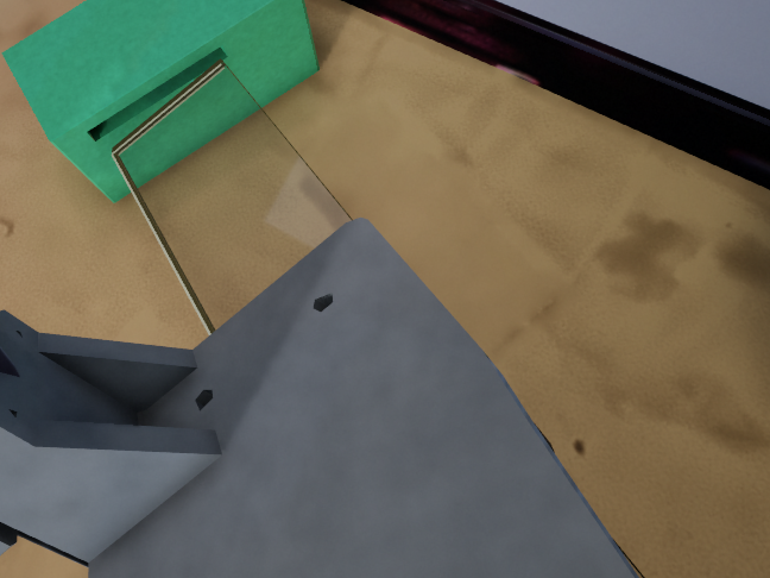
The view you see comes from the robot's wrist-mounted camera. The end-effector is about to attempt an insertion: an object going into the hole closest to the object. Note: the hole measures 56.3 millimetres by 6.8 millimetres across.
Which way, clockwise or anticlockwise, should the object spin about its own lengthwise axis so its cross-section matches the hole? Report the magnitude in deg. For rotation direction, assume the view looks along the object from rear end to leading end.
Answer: Clockwise, 11°
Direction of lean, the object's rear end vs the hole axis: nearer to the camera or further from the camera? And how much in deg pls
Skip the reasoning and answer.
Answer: Nearer, 8°
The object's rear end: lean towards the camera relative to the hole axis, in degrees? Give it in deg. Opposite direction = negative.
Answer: 8
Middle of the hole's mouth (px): (158, 93)
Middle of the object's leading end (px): (165, 104)
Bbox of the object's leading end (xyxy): [110, 56, 222, 152]
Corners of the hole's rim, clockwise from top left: (86, 132), (222, 45), (227, 56), (95, 141)
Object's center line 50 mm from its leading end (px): (229, 200)
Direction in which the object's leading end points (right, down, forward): [-0.49, -0.69, 0.53]
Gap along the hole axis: 5.7 mm
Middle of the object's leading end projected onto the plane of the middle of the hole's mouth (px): (158, 94)
